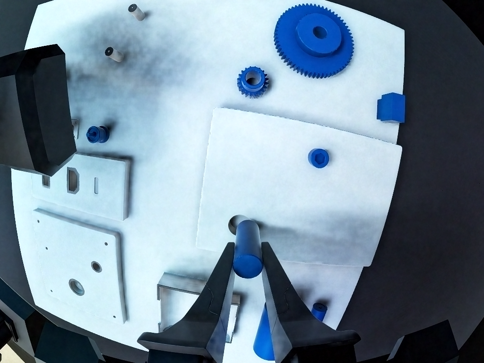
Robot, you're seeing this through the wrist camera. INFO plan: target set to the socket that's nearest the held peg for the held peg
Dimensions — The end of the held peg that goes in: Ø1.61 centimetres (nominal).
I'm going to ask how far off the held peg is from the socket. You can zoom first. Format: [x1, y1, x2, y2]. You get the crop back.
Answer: [190, 190, 290, 290]
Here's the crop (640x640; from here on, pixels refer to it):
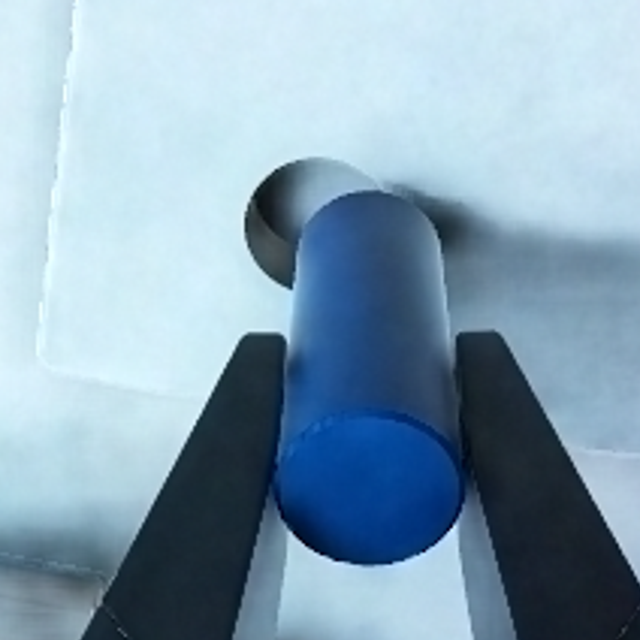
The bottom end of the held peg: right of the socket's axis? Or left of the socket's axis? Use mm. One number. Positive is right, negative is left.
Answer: 5.8
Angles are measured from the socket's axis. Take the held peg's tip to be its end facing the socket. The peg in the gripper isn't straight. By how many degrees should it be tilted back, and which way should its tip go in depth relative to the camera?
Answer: 2.1°, tip away from the camera
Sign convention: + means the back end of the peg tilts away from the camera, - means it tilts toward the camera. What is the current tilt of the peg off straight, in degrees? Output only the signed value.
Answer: +2.1
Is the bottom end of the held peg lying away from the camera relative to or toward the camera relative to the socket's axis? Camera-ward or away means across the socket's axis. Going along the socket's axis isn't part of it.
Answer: away
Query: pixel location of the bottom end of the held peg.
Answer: (369, 254)
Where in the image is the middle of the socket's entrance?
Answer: (318, 227)
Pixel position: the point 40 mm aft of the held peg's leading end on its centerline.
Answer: (371, 436)
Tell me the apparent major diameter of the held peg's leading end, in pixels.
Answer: 143 px
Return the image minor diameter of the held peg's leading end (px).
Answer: 128 px
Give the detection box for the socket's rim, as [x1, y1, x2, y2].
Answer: [245, 158, 391, 294]
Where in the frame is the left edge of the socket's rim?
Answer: (244, 226)
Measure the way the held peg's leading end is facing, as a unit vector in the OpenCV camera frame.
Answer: [0.02, -0.22, 0.98]
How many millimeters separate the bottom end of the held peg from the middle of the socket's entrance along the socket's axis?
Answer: 3.7 mm
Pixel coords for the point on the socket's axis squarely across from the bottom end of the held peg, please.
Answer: (317, 239)
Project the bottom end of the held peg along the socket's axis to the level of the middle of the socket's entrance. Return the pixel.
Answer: (368, 242)
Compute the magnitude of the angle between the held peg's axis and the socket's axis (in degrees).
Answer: 2.1°
